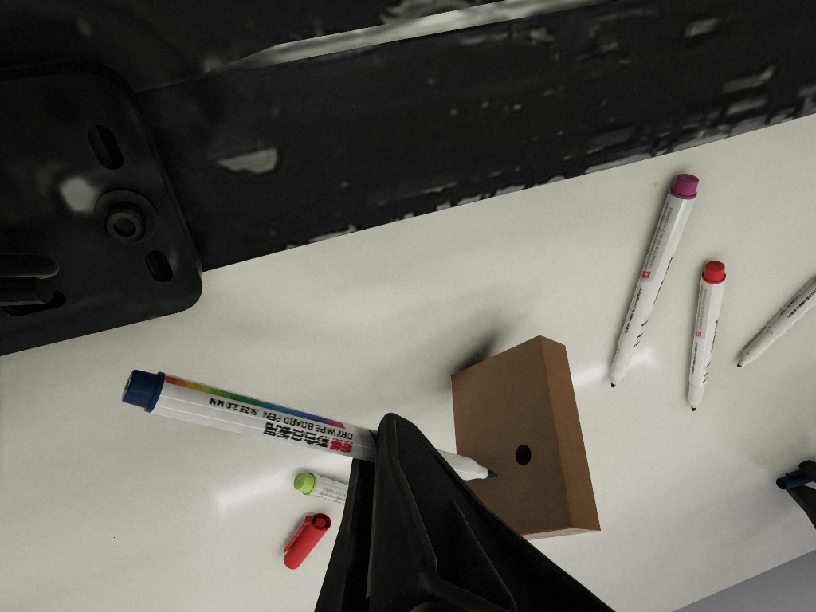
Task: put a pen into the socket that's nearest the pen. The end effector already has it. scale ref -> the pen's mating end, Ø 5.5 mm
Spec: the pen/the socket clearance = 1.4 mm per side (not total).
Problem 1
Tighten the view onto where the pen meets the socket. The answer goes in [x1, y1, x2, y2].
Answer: [410, 420, 530, 540]
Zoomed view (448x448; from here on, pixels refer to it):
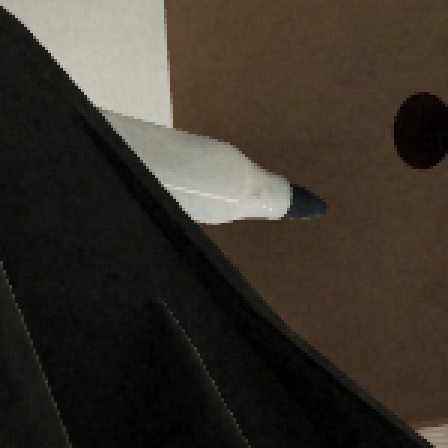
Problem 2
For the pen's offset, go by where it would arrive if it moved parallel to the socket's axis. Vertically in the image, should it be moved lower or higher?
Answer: Higher
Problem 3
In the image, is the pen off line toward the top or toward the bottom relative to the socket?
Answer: Toward the bottom
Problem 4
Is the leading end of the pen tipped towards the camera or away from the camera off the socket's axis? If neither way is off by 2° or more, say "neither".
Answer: towards
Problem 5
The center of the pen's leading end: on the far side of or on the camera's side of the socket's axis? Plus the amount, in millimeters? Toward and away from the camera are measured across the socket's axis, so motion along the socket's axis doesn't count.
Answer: 0 mm
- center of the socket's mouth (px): [422, 130]
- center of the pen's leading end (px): [325, 209]
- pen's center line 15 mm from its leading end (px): [218, 182]
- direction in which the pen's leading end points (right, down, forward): [0.80, 0.34, 0.50]
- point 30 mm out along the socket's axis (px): [227, 91]
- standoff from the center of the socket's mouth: 14 mm
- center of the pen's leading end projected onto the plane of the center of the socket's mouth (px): [414, 223]
